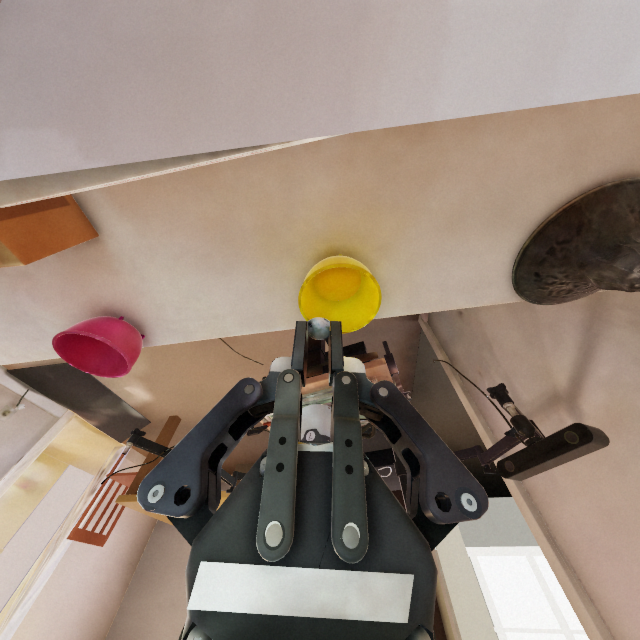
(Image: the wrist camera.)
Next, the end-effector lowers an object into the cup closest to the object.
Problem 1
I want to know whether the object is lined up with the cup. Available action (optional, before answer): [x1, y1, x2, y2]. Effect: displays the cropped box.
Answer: [240, 150, 470, 380]
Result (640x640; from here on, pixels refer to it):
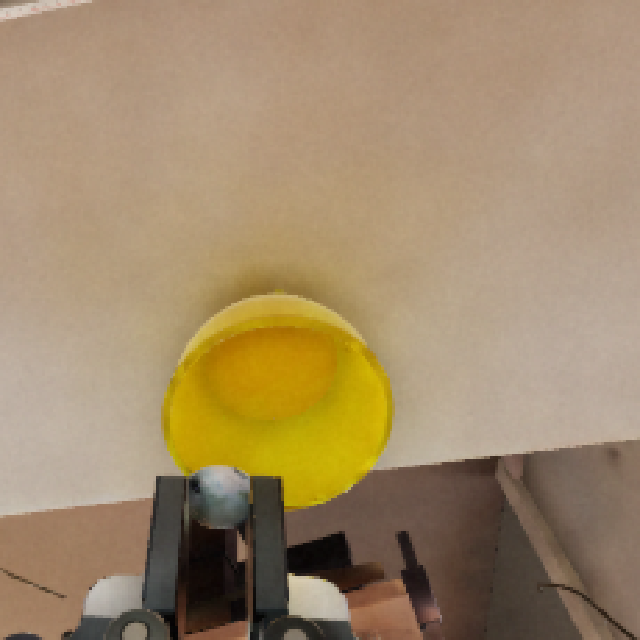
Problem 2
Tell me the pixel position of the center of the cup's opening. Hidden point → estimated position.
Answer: [277, 426]
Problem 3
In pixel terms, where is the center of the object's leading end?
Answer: [220, 488]
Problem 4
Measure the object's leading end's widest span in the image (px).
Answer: 71
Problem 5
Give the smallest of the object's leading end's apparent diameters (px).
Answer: 51
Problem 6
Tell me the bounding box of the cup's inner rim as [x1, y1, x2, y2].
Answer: [170, 327, 385, 505]
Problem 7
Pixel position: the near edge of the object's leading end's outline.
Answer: [218, 461]
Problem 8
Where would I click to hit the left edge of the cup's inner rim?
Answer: [170, 430]
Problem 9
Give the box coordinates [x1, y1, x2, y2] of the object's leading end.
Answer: [185, 461, 255, 513]
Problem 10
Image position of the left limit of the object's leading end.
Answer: [185, 489]
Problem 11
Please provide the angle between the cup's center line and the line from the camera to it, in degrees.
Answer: 34
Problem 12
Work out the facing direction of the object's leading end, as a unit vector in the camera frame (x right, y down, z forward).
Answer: [0.02, -0.67, 0.74]
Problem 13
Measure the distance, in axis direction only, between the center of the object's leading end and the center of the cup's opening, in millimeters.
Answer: 12.0
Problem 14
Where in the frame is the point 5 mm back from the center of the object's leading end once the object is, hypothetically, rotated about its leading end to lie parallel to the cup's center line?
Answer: [220, 501]
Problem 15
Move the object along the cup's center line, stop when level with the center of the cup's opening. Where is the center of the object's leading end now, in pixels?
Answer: [221, 459]
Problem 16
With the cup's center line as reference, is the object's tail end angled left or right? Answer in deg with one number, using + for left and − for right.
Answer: 1
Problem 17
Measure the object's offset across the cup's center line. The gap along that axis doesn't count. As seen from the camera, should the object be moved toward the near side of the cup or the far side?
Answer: near
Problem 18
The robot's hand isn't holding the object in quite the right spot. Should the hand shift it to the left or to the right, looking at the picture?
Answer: It should shift it to the right.
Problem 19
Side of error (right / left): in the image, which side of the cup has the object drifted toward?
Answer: Left
